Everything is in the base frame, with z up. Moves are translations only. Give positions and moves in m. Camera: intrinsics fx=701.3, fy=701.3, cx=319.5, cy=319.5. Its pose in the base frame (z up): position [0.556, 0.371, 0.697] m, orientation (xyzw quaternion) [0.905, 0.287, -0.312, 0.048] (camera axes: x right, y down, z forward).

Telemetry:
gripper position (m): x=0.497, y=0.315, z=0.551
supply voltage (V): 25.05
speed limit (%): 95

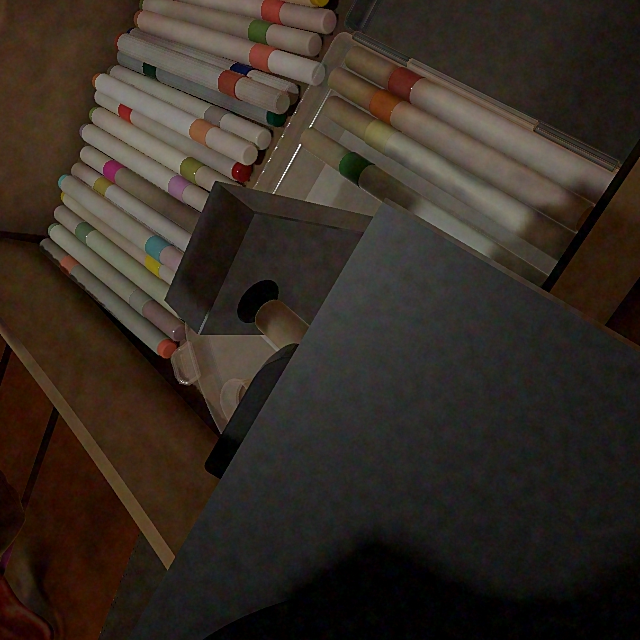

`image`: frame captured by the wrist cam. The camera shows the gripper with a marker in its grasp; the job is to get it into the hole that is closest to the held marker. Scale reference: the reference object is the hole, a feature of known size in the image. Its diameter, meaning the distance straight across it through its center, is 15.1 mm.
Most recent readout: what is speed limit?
95%
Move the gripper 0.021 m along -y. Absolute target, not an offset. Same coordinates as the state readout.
x=0.497, y=0.294, z=0.551
